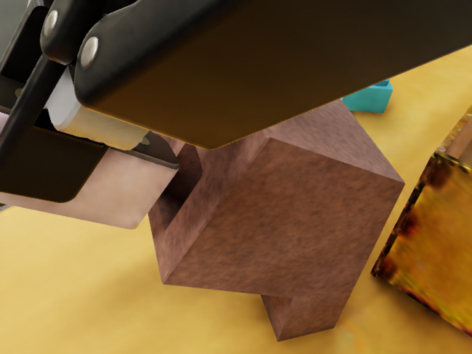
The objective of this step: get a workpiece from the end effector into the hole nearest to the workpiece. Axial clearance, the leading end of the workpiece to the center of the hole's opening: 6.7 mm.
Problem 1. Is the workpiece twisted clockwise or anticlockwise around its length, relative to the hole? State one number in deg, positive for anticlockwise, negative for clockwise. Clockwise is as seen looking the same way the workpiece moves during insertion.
7
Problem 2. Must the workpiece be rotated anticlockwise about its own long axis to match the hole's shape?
No
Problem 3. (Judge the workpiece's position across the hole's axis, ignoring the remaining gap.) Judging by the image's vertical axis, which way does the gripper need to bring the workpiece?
Up
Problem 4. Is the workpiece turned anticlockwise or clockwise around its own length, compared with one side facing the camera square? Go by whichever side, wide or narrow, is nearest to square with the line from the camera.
Clockwise
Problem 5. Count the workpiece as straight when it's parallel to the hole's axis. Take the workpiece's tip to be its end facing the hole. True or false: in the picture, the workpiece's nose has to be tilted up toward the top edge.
True
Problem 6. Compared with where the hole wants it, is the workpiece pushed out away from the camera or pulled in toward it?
Pushed out
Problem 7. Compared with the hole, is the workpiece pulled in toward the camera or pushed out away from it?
Pushed out
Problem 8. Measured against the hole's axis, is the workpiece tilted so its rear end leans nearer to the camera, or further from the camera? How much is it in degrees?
Nearer, 10°
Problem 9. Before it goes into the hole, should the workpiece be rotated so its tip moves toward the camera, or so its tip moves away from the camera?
It should be rotated so its tip moves toward the camera.
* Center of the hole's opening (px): (177, 182)
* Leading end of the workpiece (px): (154, 183)
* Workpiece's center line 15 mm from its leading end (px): (111, 171)
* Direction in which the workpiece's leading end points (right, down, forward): [0.70, 0.25, 0.67]
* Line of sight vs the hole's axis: 64°
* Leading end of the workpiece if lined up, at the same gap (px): (158, 177)
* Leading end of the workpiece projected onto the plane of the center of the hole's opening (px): (174, 188)
